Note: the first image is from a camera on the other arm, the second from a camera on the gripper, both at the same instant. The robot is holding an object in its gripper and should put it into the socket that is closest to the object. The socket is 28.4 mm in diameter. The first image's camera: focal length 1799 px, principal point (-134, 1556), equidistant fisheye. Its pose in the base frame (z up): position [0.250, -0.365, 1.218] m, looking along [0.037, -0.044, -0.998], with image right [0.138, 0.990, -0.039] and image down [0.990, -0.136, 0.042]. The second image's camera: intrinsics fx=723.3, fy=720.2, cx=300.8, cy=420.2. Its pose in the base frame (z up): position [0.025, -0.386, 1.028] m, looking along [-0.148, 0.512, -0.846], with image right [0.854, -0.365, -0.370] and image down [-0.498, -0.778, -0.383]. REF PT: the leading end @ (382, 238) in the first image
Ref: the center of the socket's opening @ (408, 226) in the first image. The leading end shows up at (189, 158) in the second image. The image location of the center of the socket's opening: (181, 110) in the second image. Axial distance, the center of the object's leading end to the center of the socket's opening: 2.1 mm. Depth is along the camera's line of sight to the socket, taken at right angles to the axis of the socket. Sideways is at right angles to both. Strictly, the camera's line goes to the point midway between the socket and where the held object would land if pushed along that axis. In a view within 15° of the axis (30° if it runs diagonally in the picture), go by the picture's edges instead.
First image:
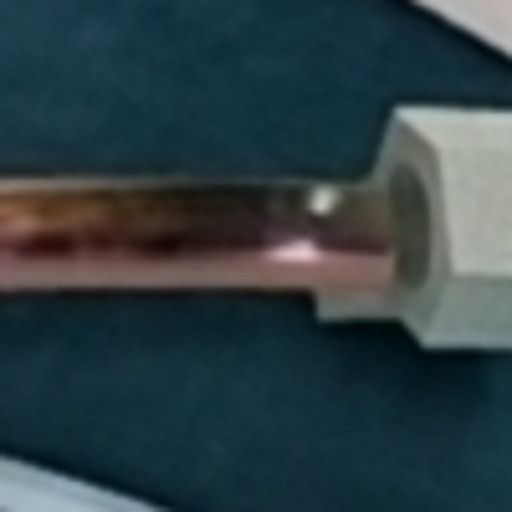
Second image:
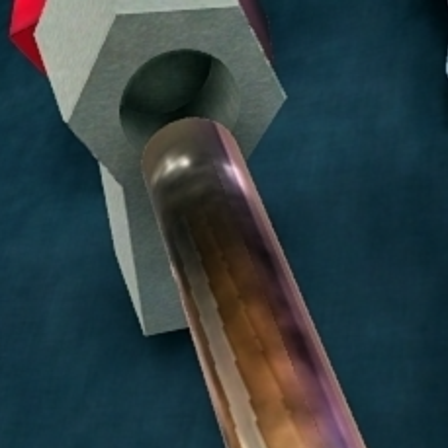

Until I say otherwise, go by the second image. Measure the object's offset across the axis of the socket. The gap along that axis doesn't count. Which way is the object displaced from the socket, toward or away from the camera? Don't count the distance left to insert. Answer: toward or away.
away
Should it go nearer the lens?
Yes
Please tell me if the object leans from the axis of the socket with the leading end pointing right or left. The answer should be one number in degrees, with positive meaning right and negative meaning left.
4
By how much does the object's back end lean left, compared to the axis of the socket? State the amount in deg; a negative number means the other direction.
4
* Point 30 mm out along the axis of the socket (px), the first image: (265, 226)
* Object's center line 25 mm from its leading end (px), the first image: (264, 233)
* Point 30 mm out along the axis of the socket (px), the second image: (221, 190)
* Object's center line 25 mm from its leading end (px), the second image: (214, 227)
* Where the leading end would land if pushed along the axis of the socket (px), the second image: (187, 153)
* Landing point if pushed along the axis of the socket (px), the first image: (391, 238)
